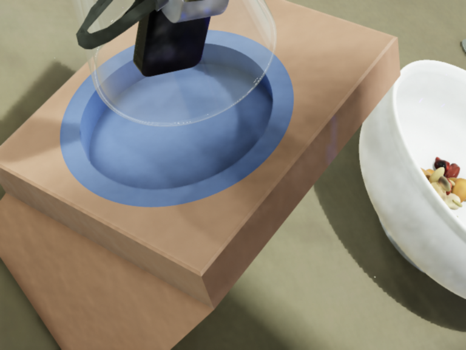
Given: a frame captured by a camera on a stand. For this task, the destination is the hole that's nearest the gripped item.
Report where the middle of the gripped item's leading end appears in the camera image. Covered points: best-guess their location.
(183, 49)
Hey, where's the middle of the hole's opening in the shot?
(175, 111)
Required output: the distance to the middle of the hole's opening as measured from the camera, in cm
36.2 cm
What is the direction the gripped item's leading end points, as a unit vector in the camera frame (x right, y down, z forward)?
[0.21, 0.54, 0.82]
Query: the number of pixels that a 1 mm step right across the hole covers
2.6
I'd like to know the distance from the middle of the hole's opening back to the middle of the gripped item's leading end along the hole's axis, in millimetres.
8
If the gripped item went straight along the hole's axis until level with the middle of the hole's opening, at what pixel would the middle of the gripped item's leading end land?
(187, 64)
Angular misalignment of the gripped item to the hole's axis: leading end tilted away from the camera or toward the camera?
away
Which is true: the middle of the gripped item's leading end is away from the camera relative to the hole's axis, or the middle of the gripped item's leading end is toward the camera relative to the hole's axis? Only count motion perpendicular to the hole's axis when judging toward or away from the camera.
away
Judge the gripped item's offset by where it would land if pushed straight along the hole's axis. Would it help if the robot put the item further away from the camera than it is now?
No
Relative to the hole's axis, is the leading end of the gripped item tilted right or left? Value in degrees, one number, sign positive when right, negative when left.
+3
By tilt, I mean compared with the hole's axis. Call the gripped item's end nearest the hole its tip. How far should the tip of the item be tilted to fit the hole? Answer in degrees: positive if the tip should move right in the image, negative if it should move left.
-3°
